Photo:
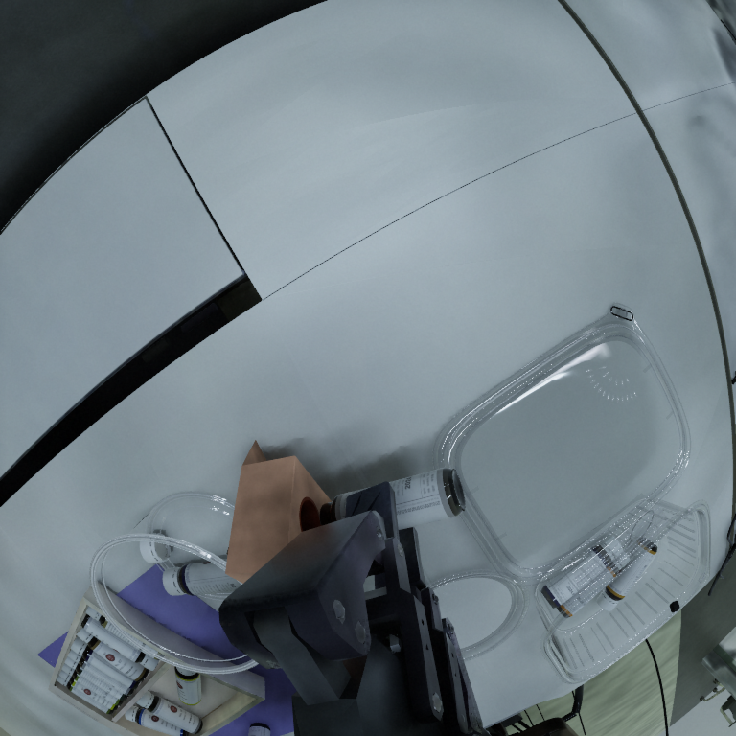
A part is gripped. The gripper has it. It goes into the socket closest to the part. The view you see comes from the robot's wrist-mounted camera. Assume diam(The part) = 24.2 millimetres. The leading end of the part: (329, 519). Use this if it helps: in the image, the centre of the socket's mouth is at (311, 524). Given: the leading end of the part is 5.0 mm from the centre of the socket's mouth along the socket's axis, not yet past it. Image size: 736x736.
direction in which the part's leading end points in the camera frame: [-0.89, 0.34, 0.31]
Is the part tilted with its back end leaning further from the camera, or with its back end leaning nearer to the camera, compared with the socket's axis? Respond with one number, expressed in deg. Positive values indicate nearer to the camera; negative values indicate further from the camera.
11
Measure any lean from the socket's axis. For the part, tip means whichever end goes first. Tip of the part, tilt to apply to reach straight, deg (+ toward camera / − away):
11°
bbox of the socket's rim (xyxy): [300, 499, 321, 548]
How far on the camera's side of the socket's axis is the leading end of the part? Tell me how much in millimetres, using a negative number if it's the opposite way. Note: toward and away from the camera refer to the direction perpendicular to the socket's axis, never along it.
-13.4
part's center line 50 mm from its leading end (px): (419, 500)
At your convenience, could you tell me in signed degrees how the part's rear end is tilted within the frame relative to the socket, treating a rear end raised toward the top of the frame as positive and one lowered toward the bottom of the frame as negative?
+2°
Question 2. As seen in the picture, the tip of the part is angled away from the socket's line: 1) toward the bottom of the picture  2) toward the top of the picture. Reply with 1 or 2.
1
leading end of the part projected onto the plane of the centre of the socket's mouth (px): (320, 521)
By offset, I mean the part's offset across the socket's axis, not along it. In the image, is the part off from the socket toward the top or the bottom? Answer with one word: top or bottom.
top
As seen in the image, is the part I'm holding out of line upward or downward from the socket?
upward
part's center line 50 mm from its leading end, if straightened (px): (423, 502)
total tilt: 11 deg
